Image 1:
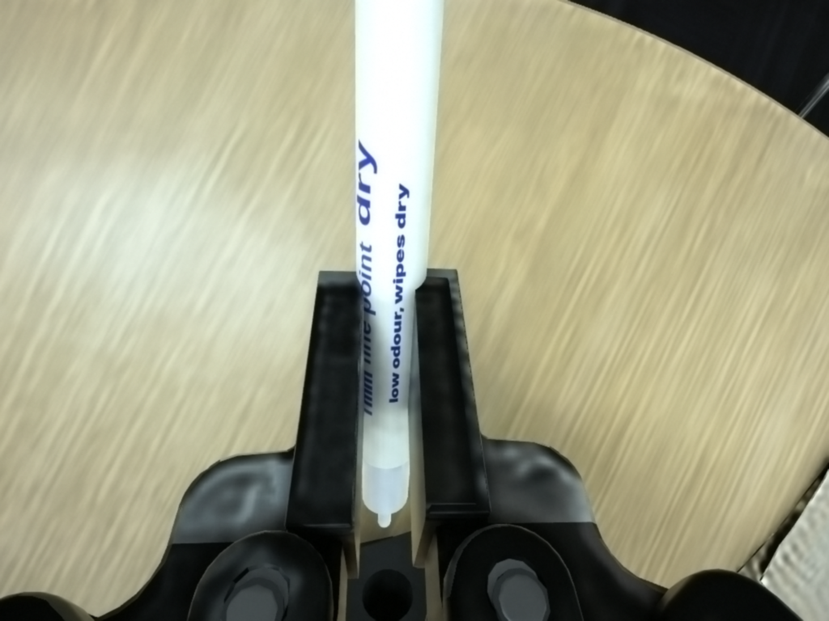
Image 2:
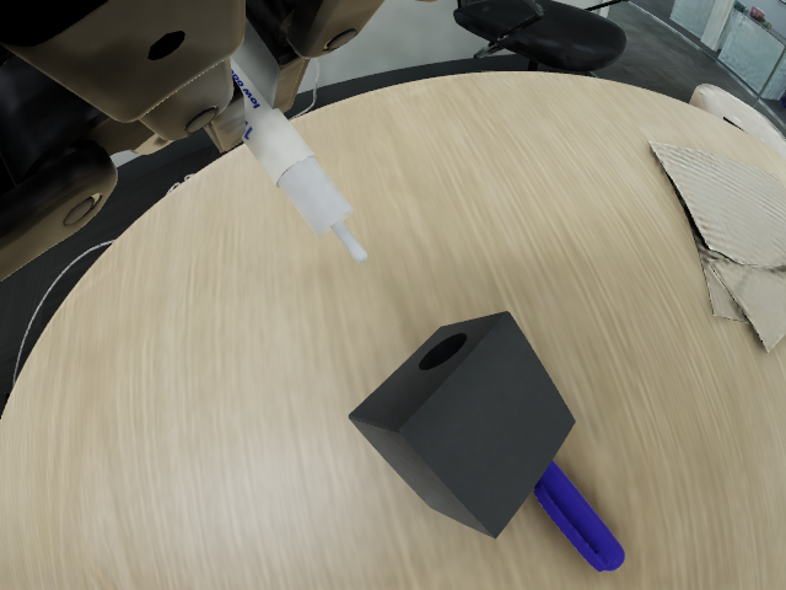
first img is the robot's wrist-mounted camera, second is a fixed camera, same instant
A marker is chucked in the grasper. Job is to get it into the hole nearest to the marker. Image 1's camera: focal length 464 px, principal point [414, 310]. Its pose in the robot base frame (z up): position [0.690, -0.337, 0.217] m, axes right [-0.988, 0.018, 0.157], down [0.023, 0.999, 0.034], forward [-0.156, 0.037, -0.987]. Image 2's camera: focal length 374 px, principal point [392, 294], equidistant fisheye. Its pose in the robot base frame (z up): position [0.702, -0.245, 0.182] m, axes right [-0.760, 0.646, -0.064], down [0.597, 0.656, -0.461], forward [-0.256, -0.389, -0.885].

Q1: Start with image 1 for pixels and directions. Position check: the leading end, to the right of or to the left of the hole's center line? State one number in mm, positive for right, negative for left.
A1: -1.8

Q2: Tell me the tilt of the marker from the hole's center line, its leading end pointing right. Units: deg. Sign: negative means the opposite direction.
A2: +1

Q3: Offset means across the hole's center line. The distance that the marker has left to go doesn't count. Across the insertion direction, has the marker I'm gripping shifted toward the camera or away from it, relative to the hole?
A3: It has shifted away from the camera.

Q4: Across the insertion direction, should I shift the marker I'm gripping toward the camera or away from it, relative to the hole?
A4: I should shift it toward the camera.

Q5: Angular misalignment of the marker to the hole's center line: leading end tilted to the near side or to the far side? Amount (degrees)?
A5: 1 degree to the near side
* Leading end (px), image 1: [384, 524]
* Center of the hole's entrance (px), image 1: [387, 594]
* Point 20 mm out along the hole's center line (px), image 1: [390, 549]
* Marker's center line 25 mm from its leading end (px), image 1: [386, 446]
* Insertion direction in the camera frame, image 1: [-0.07, 0.84, 0.54]
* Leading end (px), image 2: [364, 261]
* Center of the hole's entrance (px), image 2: [442, 351]
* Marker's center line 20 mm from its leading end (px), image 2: [309, 188]
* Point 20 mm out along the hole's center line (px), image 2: [388, 277]
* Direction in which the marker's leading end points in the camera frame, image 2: [0.60, 0.79, 0.10]
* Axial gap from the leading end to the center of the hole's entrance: 25.5 mm
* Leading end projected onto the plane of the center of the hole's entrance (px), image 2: [433, 354]
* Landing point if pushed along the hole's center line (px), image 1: [381, 584]
